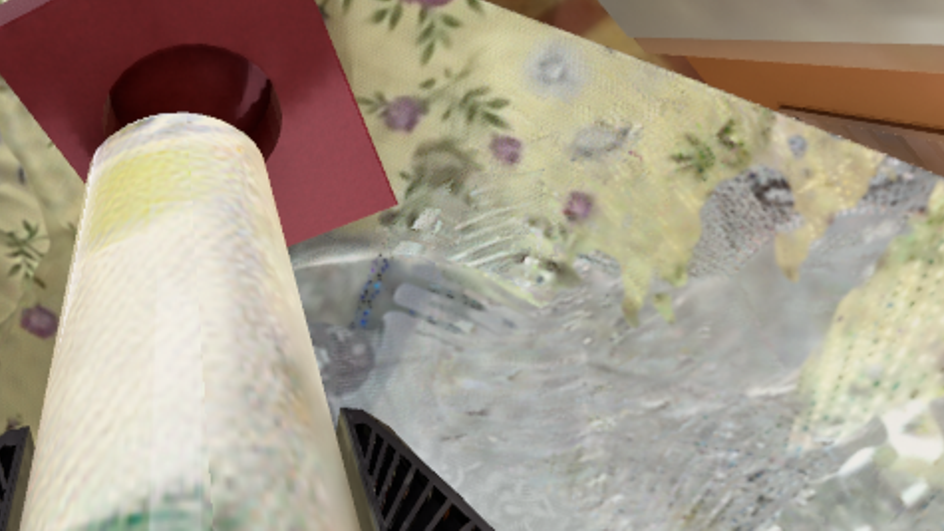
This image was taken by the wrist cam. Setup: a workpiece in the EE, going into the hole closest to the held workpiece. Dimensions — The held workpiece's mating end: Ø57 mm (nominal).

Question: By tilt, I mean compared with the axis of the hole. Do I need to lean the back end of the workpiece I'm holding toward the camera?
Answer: Yes.

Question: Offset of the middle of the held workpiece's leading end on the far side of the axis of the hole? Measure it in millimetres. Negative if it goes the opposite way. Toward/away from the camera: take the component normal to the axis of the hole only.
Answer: 12

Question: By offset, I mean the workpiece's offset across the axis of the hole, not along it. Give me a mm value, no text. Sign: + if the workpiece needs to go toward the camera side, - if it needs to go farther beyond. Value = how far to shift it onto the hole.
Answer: 12

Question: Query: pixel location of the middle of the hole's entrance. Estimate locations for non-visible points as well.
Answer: x=192, y=125

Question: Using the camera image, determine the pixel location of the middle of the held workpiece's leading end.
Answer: x=177, y=172

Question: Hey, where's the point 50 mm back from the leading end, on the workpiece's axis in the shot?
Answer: x=182, y=321

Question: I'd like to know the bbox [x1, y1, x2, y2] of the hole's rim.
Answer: [103, 44, 281, 195]

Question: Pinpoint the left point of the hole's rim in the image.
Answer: x=102, y=129

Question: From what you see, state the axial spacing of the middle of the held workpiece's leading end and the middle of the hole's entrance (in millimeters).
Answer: 9 mm

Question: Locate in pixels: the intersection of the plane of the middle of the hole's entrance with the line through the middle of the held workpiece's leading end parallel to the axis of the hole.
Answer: x=177, y=155

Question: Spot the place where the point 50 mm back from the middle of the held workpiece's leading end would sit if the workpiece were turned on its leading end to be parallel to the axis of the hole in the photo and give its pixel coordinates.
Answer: x=179, y=300

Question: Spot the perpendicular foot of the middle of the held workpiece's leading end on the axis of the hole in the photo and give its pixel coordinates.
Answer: x=193, y=142
